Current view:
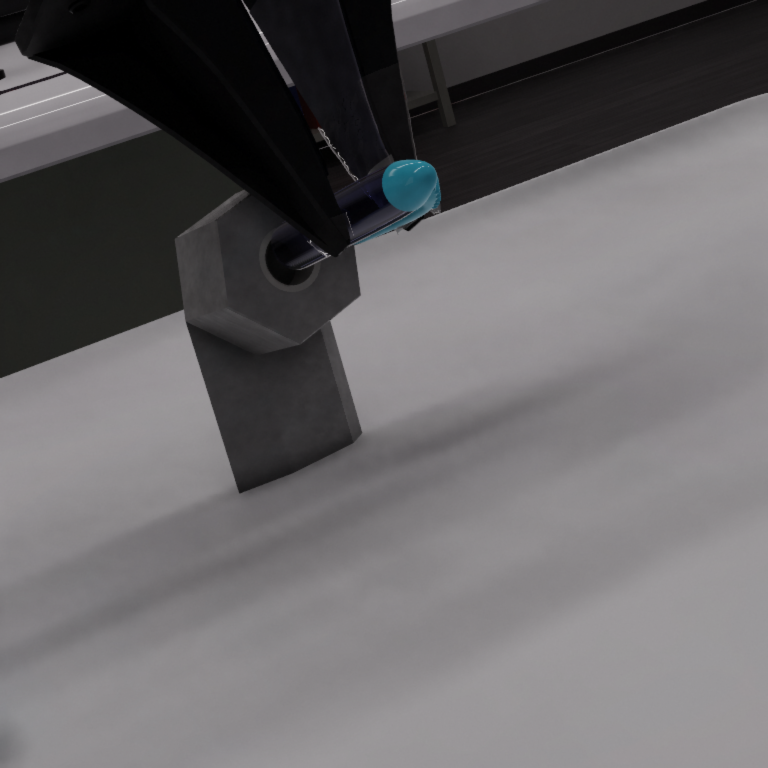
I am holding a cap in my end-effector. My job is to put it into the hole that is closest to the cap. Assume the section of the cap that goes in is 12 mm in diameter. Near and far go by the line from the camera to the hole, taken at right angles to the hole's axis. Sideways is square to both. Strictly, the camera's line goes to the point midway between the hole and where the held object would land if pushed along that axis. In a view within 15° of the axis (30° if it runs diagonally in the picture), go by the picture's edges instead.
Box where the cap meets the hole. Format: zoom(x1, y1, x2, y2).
zoom(230, 190, 390, 350)
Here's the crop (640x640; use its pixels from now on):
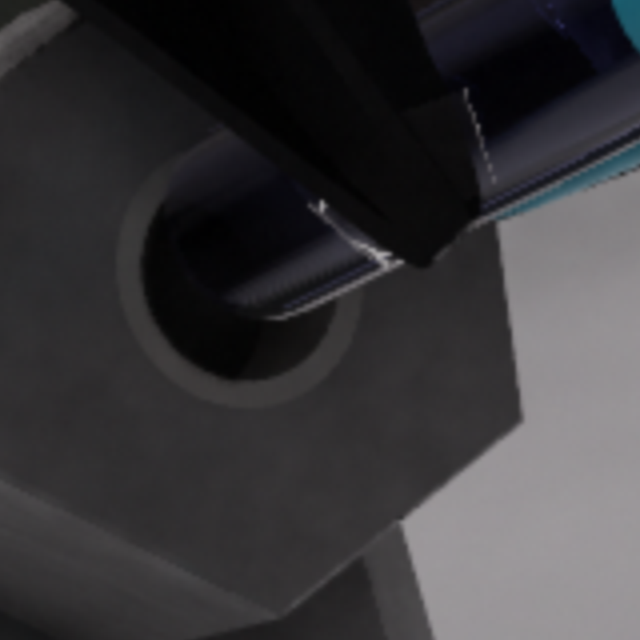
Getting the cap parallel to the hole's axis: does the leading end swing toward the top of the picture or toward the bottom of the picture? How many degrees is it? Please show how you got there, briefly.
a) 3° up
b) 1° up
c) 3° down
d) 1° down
Leading end at (257, 220)
30 mm back along its center line: (477, 102)
If it were straight, that would be at (485, 134)
The difference has a component of 32.8 px toward the top of the picture
At about 18.4 px/mm, that's 32.8 / 18.4 = 1.8 mm
Its back end leans asin(1.8 / 30) = 3° that way, so its leading end points toward the bottom of the picture
Final answer: a
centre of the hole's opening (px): (240, 274)
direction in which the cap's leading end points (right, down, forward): [-0.45, 0.14, 0.88]
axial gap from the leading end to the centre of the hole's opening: 4.1 mm
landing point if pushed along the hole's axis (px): (228, 231)
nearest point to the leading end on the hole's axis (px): (269, 263)
